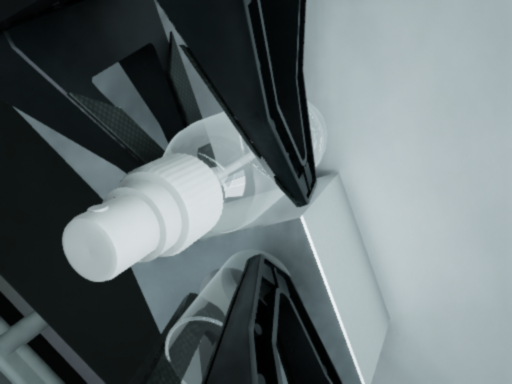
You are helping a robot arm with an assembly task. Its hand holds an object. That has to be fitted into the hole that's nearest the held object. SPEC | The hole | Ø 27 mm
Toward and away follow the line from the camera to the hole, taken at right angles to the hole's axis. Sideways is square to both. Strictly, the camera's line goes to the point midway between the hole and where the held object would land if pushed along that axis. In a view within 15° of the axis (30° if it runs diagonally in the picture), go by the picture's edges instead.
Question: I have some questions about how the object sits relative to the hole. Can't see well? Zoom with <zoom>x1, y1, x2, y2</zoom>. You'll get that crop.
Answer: <zoom>120, 134, 370, 384</zoom>
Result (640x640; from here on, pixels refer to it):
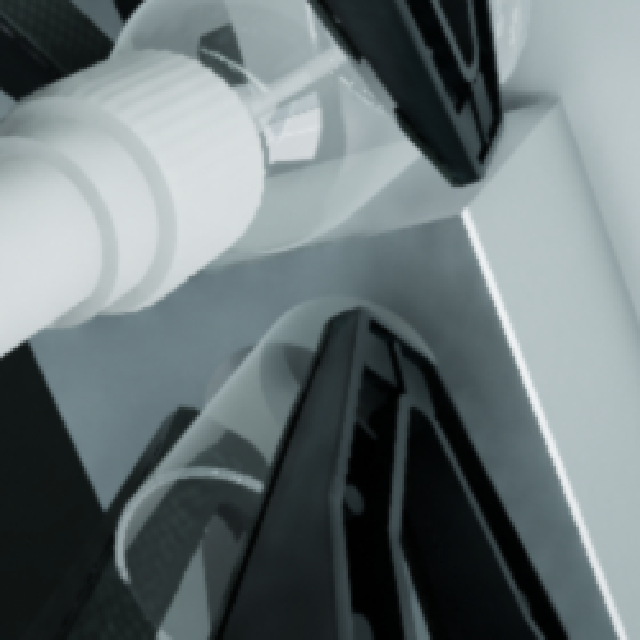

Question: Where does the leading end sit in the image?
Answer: (349, 384)

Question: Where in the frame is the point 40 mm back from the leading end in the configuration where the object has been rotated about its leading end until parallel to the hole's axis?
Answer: (191, 580)

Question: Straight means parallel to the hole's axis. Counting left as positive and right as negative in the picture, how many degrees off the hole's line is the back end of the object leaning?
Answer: -3°

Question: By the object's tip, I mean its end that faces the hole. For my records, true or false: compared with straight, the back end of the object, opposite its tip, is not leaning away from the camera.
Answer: True

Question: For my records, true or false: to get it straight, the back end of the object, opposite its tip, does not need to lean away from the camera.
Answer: False

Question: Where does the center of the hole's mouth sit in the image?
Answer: (293, 434)

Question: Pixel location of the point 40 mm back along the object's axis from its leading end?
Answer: (224, 574)

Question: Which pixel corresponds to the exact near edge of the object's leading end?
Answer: (402, 319)

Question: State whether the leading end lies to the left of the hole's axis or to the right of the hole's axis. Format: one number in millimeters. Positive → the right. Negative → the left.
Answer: 1.5

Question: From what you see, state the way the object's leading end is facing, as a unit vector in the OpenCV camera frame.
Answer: [0.30, -0.29, 0.91]

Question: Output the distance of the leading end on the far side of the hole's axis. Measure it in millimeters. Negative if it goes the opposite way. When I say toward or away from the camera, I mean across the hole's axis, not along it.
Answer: -16.0

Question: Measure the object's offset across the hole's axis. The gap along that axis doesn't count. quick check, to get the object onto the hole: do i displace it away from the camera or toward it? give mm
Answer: away from the camera, 16.0 mm

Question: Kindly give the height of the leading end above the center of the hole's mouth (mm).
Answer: 5.0 mm

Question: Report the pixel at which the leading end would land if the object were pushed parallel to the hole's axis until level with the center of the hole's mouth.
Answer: (364, 366)

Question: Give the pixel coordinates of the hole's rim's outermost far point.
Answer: (245, 493)
